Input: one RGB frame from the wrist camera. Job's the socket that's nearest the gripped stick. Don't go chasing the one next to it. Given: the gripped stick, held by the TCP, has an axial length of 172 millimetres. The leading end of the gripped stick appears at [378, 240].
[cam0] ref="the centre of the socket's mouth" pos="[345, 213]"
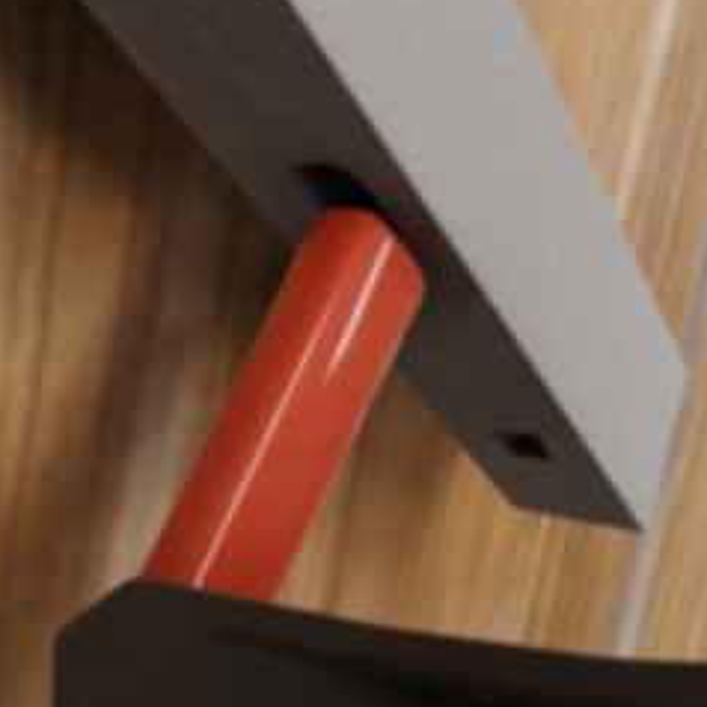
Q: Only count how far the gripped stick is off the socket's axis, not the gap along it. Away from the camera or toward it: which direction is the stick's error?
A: Away from the camera.

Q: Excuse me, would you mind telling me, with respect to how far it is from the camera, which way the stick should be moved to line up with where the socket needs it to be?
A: Nearer the camera

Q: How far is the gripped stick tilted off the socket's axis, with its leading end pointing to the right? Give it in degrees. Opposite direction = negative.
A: 0

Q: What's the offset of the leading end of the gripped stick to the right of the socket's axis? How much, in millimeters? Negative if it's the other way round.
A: +6

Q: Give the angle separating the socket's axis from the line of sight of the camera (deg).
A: 59

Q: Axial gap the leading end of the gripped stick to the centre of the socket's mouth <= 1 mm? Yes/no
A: Yes

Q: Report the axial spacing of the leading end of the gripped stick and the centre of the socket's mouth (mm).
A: 0

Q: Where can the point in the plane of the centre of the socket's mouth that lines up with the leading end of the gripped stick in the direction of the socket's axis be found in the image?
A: [379, 237]
